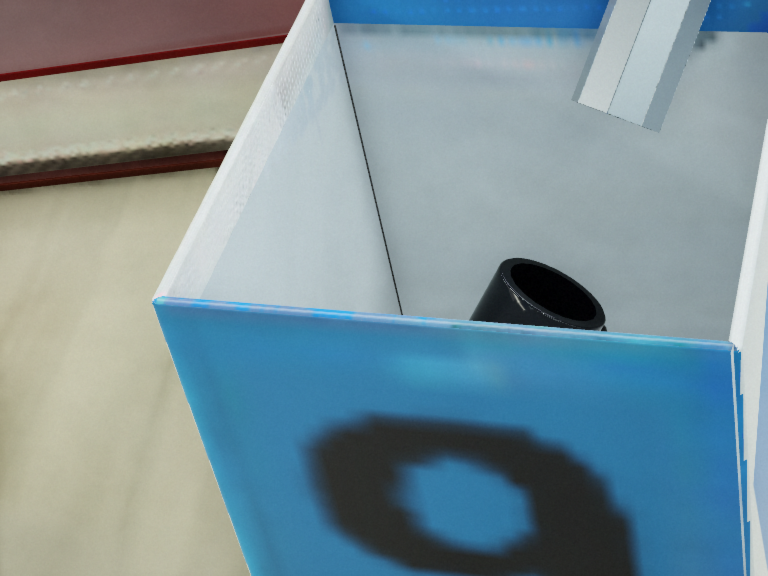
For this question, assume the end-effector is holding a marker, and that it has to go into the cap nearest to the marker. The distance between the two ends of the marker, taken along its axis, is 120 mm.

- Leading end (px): (614, 116)
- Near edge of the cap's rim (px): (544, 308)
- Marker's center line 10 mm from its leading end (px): (635, 61)
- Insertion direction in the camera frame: [-0.42, 0.80, 0.42]
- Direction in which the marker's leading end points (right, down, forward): [-0.35, 0.93, 0.13]
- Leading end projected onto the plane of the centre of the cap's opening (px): (519, 283)
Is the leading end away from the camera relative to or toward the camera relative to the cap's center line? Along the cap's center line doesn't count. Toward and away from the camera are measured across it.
Toward
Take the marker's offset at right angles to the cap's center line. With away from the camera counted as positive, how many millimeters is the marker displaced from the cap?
-4.4 mm
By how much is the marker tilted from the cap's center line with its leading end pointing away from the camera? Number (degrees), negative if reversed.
-17
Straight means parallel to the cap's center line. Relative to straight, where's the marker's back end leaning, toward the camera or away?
It's leaning away from the camera.
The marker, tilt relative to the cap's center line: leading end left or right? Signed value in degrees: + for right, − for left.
9
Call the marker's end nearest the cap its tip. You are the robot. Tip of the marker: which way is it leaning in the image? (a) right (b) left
a
